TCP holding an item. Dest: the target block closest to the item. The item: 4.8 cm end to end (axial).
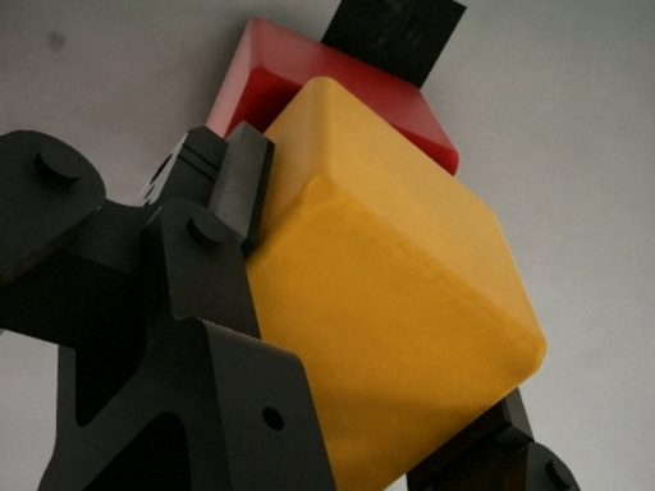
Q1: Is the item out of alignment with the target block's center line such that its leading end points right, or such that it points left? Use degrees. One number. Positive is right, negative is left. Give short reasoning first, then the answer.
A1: Leading end at (334, 222)
30 mm back along its center line: (336, 307)
If it were straight, that would be at (352, 305)
The difference has a component of 16.2 px left
At about 5.77 px/mm, that's 16.2 / 5.77 = 2.8 mm
Its tail end leans asin(2.8 / 30) = 5° that way, so its leading end points right
So: 5

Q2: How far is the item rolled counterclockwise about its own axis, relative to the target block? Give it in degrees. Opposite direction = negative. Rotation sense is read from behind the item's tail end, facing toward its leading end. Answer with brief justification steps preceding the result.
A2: Across its leading end, its midline runs from (243, 155) to (417, 283)
Matched to the target block, that would run from (228, 178) to (433, 263)
So it's rolled about 15° clockwise
So: -15
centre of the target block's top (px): (316, 214)
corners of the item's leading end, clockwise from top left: (320, 65), (496, 210), (346, 347), (175, 234)
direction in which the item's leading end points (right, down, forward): [0.00, -0.52, 0.85]
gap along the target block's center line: 4.2 mm
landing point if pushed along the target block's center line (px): (332, 213)
